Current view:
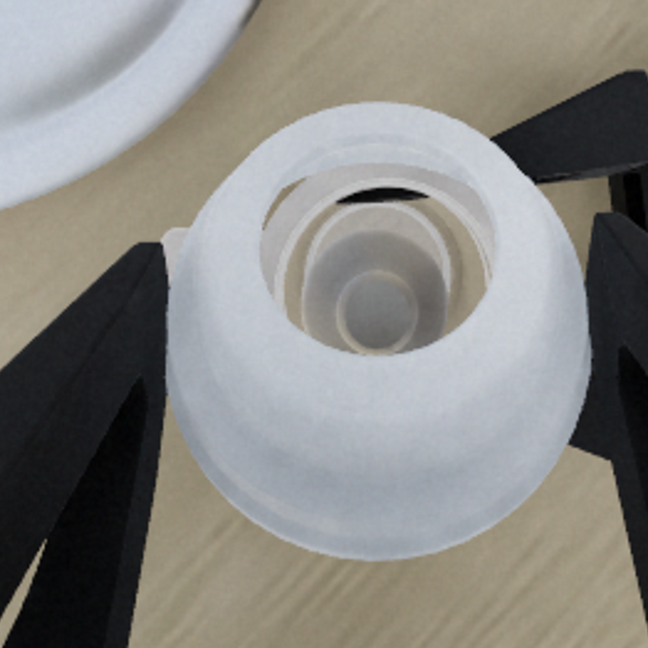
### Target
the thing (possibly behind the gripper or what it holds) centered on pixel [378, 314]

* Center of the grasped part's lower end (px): (377, 324)
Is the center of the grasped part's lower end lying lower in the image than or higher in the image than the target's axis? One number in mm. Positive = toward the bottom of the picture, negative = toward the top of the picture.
-0.5
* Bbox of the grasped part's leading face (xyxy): [167, 146, 586, 562]
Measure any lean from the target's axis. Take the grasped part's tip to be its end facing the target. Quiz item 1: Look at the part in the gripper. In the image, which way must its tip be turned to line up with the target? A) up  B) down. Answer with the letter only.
A
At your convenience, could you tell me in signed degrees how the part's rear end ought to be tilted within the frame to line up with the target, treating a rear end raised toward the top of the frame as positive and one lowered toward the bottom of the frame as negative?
-26.9°
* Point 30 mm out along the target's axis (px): (382, 336)
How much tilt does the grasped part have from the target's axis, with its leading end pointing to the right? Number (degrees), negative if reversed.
+0.8
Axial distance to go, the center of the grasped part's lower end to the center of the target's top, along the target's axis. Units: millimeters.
Hard to tell from nearly end-on: roughly 13 to 28 mm. A look from the side would help.
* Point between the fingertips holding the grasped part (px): (378, 265)
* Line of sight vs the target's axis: 4.7 degrees
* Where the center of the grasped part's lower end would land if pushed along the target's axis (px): (375, 311)
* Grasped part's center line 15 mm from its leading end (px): (378, 271)
